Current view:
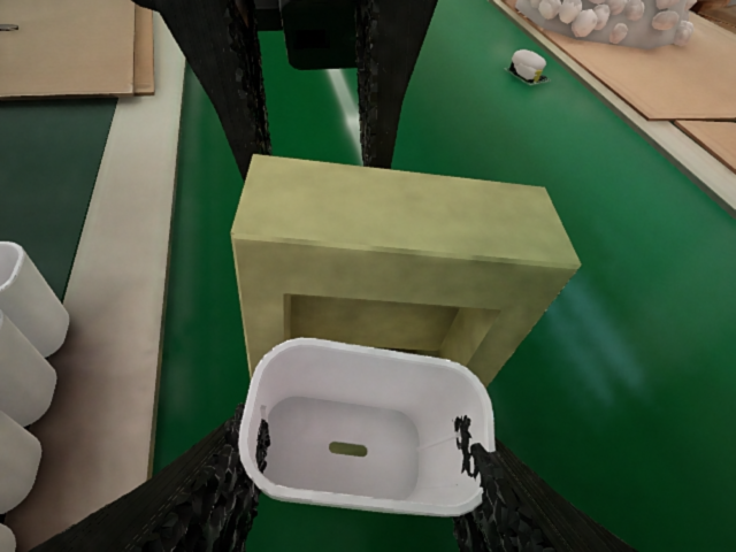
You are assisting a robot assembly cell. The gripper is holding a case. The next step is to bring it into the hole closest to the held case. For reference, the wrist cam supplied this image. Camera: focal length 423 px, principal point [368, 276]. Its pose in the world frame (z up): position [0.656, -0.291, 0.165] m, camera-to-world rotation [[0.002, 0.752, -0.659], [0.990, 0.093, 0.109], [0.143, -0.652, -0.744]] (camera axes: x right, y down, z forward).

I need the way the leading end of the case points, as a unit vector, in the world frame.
[-0.97, 0.07, 0.21]

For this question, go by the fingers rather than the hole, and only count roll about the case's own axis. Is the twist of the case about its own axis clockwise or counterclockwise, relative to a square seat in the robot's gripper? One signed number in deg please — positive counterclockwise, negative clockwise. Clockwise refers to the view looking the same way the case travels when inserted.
-9

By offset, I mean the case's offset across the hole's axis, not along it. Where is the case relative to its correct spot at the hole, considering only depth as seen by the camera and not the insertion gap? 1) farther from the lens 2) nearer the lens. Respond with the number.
2

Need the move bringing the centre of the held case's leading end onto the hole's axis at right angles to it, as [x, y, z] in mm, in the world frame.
[-0.1, 4.6, -1.5]

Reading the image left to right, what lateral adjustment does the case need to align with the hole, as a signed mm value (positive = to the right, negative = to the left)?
+4 mm

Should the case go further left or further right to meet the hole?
right

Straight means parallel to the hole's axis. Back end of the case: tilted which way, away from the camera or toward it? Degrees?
Away from the camera, 11°

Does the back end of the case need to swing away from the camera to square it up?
No

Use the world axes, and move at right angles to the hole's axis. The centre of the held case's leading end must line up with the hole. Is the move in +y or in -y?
+y

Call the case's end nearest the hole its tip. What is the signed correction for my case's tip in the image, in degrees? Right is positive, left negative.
-7°

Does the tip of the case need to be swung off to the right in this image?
No.

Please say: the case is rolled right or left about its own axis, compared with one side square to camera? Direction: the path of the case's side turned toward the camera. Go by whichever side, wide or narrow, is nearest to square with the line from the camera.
right

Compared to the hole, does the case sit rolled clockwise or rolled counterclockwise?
clockwise

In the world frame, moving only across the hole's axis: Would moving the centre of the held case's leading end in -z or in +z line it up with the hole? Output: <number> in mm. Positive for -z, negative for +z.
1

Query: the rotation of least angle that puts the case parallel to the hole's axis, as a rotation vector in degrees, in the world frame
[0, -12, 5]
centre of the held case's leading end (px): [361, 377]
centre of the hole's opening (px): [378, 355]
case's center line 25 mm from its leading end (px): [348, 498]
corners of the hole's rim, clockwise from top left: [283, 293], [501, 309], [445, 398], [284, 390]
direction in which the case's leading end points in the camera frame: [0.10, -0.87, 0.49]
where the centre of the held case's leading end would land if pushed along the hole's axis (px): [361, 351]
